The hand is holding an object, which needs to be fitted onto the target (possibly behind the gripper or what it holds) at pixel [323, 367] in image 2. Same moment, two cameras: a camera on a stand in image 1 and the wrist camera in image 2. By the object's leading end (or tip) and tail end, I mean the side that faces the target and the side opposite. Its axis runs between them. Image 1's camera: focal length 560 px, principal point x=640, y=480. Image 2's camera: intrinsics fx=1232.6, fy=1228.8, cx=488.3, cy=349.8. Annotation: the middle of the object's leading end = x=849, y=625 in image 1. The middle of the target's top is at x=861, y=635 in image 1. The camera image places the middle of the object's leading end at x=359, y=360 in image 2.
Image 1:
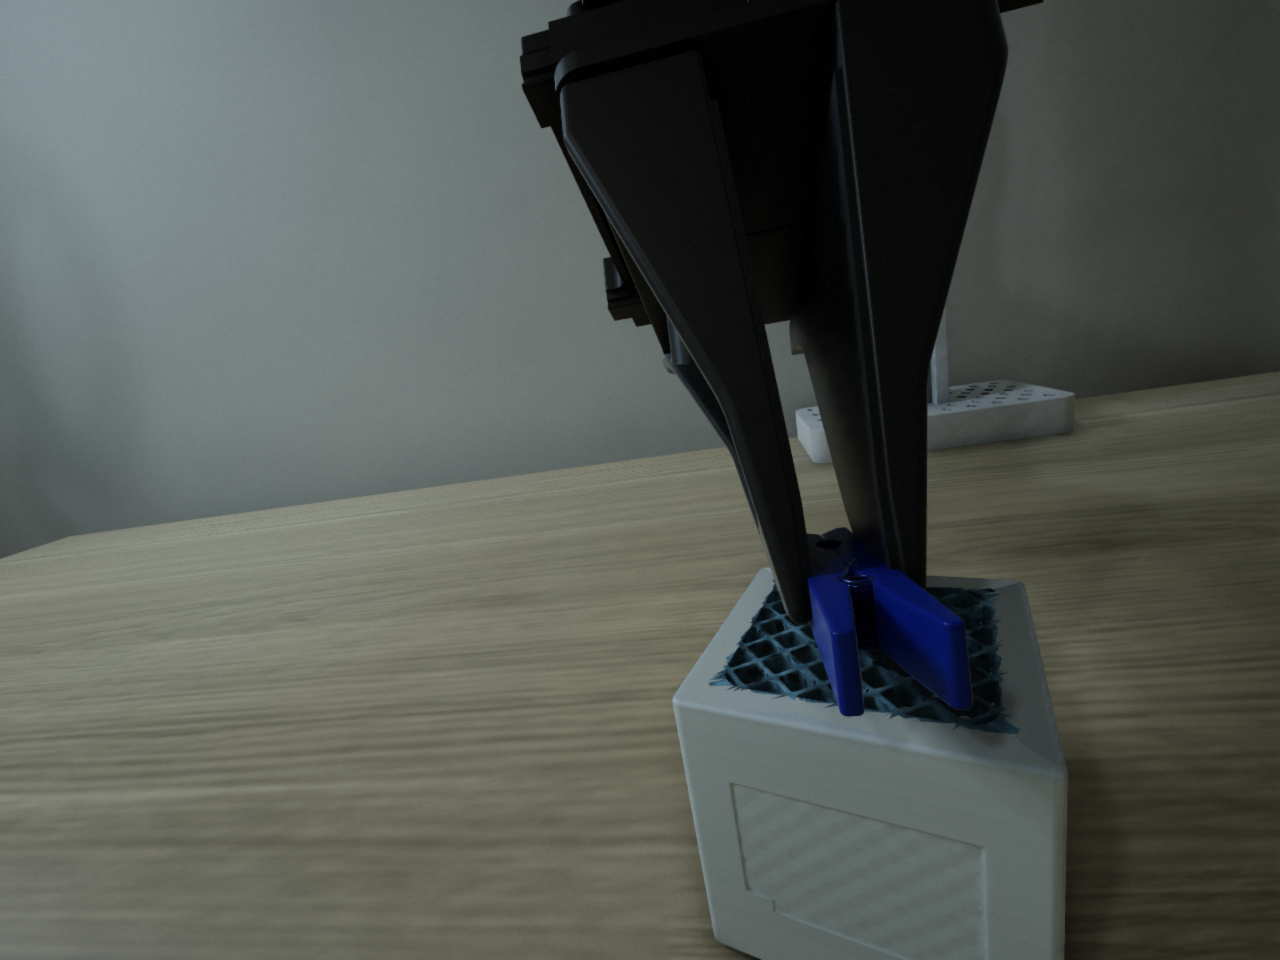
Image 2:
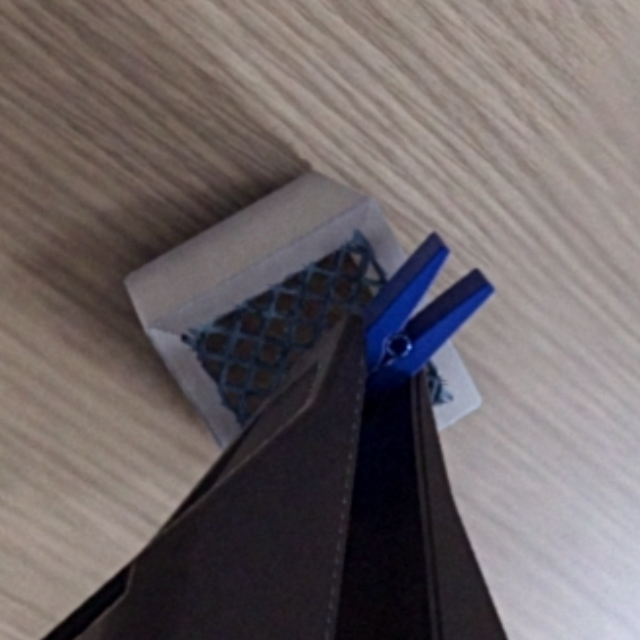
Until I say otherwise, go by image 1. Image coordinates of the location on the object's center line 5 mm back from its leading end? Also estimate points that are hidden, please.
x=845, y=586
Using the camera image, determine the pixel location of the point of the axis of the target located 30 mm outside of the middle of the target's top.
x=843, y=412
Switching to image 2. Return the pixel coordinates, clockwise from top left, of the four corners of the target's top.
x=140, y=327, x=374, y=192, x=486, y=403, x=275, y=536
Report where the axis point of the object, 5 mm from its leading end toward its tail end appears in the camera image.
x=364, y=373
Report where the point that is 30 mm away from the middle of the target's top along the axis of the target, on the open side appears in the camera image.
x=376, y=426
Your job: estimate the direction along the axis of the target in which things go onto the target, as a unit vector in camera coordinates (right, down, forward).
[-0.35, -0.24, 0.90]
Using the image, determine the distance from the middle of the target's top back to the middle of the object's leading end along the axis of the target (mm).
4.1 mm
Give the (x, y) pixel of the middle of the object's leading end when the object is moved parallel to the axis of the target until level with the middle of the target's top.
x=352, y=354
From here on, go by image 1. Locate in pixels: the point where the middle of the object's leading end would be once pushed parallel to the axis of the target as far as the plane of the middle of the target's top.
x=852, y=654
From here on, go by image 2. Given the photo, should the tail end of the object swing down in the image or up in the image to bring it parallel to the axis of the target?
Up
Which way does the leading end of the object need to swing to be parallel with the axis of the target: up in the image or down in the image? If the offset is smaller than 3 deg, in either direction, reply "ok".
Down
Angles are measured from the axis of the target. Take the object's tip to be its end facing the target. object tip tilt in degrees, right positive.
7
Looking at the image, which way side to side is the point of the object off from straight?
Right
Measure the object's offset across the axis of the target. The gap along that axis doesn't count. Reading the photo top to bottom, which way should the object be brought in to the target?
Toward the bottom
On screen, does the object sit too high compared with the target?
Yes
